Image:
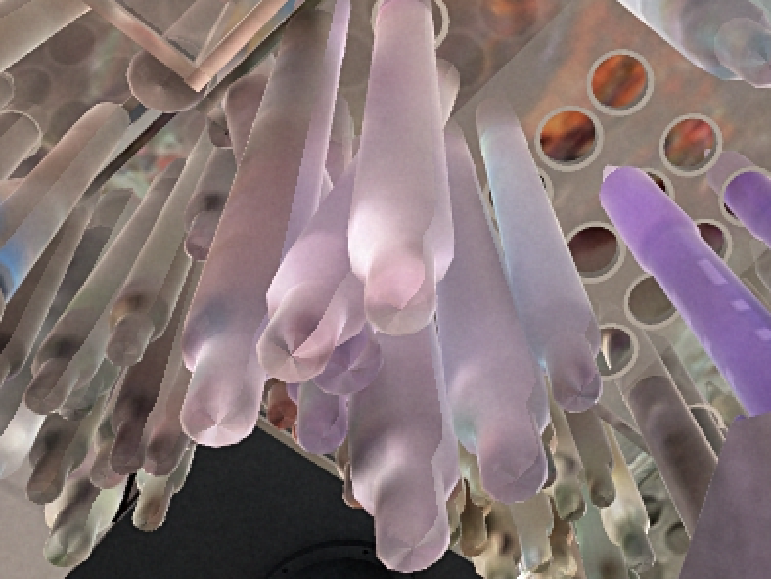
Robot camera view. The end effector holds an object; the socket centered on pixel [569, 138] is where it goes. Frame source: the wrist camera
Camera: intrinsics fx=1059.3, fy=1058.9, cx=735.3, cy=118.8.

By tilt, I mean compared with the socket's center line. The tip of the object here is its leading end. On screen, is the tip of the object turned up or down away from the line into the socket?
down
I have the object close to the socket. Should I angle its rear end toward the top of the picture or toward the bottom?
Bottom
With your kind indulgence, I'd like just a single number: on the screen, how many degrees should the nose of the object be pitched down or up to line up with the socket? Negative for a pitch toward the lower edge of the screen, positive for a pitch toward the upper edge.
+2°
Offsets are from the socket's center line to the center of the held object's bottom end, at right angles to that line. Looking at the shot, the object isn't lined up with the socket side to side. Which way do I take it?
Left
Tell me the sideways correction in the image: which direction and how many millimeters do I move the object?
Left, 7.0 mm
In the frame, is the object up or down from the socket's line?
It's down from the line in the frame.
